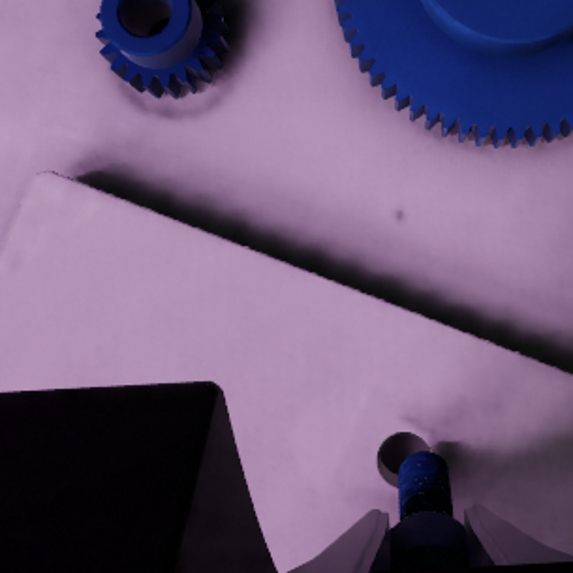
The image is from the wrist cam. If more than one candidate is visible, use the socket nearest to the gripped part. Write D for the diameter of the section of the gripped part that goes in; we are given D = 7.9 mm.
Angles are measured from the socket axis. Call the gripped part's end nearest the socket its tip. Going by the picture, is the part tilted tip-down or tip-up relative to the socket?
tip-up
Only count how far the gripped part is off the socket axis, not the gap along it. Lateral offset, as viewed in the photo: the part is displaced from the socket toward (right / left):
Right
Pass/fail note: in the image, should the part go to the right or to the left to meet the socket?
To the left
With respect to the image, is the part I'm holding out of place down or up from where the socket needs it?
down
